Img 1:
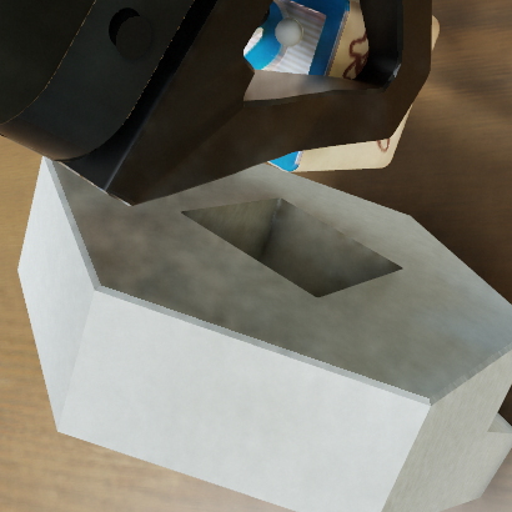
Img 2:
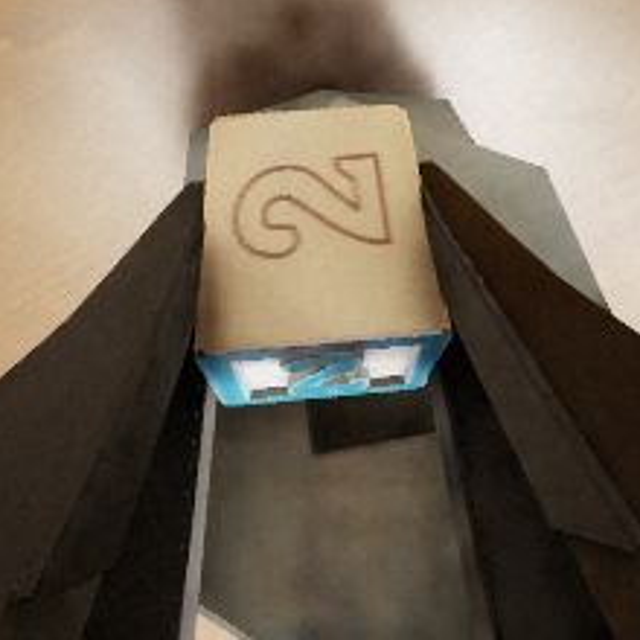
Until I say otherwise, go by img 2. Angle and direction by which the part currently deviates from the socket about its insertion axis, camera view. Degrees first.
4.2° clockwise
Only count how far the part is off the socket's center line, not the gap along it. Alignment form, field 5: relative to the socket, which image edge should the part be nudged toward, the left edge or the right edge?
Right edge
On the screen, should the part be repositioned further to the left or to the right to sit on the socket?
It should be repositioned further to the right.
